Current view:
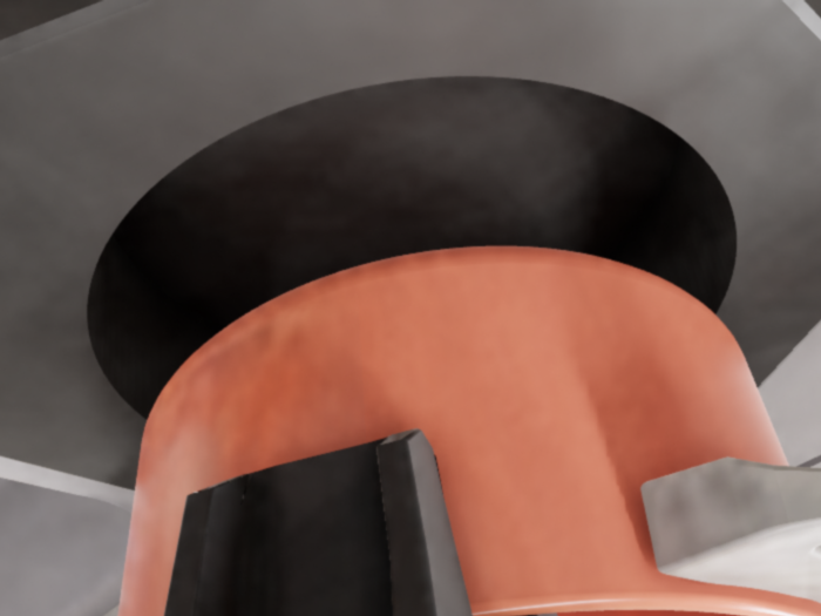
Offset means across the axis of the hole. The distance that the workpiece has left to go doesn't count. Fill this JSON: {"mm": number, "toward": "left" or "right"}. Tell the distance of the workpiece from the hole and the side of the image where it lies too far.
{"mm": 1, "toward": "right"}
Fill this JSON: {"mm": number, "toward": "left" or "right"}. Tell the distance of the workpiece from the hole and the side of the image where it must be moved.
{"mm": 1, "toward": "left"}
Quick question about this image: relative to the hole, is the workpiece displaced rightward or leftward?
It's displaced rightward.
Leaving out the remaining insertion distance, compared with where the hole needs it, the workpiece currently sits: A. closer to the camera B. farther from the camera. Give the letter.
B
